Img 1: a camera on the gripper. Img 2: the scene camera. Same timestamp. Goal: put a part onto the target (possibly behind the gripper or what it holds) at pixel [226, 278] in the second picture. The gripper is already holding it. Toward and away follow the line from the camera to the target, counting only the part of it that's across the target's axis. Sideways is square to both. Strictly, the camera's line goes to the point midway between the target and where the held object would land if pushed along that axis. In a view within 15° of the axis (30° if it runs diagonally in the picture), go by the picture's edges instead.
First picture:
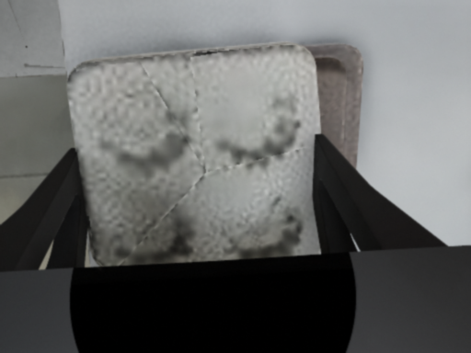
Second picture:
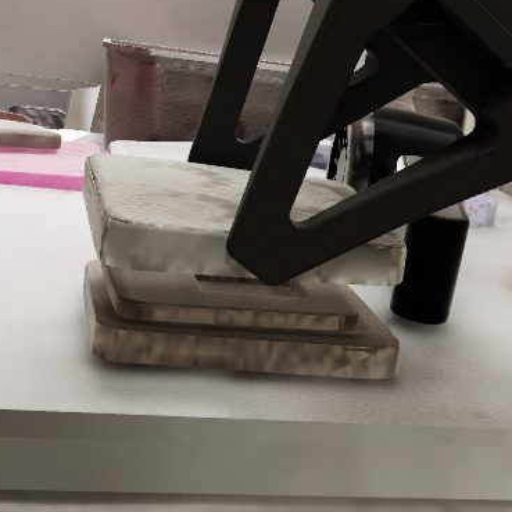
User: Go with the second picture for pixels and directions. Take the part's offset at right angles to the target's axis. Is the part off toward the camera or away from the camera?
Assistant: toward the camera
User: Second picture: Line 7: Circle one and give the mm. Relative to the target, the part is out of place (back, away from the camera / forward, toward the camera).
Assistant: Forward, toward the camera, 25.9 mm
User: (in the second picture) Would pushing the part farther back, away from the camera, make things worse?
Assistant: No
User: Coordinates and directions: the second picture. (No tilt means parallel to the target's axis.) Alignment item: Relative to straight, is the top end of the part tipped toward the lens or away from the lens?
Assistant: The top end is tipped 4° toward the lens.
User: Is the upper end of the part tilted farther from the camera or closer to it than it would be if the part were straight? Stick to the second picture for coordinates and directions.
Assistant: closer
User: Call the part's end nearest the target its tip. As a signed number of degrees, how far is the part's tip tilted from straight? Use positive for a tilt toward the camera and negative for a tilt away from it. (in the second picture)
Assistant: -4°
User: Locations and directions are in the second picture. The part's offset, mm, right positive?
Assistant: 3.0 mm
